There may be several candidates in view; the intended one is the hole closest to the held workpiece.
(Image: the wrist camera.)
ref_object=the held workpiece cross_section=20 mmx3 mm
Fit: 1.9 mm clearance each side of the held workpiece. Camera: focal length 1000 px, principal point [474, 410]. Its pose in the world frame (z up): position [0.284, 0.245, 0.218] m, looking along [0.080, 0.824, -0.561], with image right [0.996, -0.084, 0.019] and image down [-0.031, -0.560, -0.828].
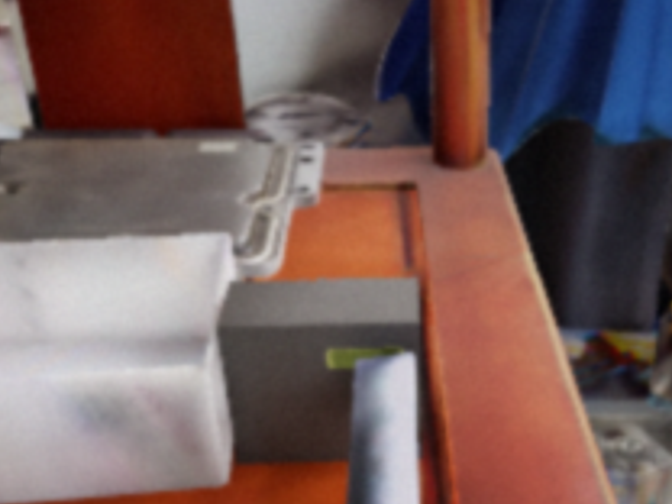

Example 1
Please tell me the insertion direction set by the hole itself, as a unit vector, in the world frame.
[0.02, 1.00, 0.00]
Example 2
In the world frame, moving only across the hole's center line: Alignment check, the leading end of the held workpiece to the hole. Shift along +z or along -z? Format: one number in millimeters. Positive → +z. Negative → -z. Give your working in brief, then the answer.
Move right ≈ -6.3 mm, along [1.00, -0.02, -0.07]
Move farther from the camera ≈ 3.2 mm, along [-0.07, 0.00, -1.00]
z: -6.3 × -0.07 + 3.2 × -1.0 = -2.8 mm
So: -2.8
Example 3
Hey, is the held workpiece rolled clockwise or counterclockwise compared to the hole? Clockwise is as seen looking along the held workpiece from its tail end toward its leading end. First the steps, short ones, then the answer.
Across its leading end, its midline runs from [355, 364] to [414, 356]
Matched to the hole, that would run from [354, 360] to [414, 359]
So it's rolled about 7° counterclockwise
So: counterclockwise
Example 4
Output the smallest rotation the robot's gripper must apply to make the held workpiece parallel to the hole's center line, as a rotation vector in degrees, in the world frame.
[-2, 0, 0]
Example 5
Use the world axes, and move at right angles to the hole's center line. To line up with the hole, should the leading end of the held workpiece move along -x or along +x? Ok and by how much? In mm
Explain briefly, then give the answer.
Move right ≈ -6.3 mm, along [1.00, -0.02, -0.07]
Move farther from the camera ≈ 3.2 mm, along [-0.07, 0.00, -1.00]
x: -6.3 × 1.0 + 3.2 × -0.07 = -6.5 mm
So: -x, 6.5 mm
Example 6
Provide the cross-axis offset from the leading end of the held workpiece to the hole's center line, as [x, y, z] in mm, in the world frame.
[-6.5, 0.1, -2.7]
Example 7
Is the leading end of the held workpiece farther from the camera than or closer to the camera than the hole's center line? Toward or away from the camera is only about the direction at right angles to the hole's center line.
closer
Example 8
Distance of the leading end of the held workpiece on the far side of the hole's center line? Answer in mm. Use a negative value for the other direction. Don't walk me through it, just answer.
-3.2
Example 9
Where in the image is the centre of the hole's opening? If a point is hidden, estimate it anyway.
[366, 358]
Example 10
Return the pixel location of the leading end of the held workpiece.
[384, 360]
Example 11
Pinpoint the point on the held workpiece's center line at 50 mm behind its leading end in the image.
[383, 453]
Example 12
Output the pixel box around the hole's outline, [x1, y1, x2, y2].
[330, 348, 401, 367]
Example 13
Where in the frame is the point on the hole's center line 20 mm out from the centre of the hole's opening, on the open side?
[364, 390]
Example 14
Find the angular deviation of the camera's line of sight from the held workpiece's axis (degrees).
33°
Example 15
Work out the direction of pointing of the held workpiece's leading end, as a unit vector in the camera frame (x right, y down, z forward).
[-0.06, -0.59, 0.81]
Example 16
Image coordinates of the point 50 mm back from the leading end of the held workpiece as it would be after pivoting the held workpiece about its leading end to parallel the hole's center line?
[383, 449]
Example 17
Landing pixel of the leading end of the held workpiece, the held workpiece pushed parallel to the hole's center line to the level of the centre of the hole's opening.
[385, 351]
